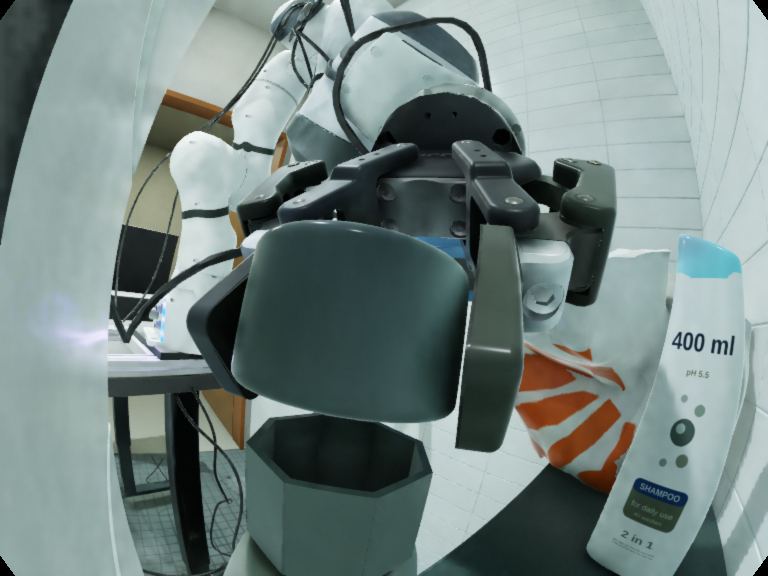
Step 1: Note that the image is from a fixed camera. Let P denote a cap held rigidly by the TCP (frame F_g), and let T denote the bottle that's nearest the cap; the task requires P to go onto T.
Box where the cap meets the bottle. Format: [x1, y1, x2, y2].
[60, 146, 490, 576]
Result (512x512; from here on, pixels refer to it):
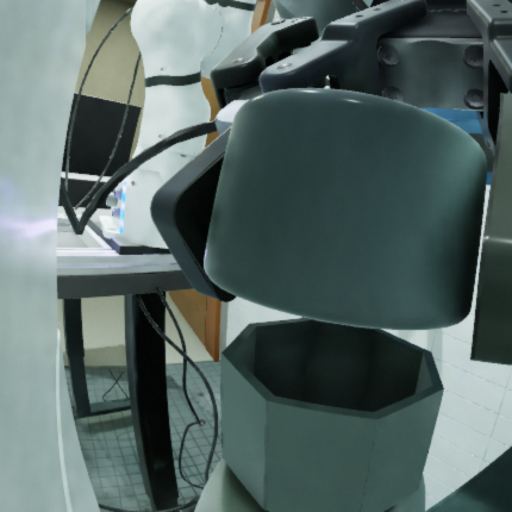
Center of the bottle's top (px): [336, 356]
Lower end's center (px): [336, 303]
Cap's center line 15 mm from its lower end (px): [354, 196]
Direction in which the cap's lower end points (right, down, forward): [-0.16, 0.96, -0.22]
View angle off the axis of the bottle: 64°
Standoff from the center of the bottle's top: 8.0 mm
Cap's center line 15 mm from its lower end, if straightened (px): [351, 195]
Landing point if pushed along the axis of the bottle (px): [329, 354]

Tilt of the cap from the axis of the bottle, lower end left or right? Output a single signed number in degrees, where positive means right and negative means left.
-1

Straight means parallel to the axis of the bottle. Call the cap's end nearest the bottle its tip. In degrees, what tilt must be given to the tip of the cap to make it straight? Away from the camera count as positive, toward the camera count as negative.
+10°

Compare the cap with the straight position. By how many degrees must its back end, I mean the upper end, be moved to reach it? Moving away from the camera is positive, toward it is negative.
-10°

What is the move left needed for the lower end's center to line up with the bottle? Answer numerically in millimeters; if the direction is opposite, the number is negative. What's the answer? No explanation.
-1.0
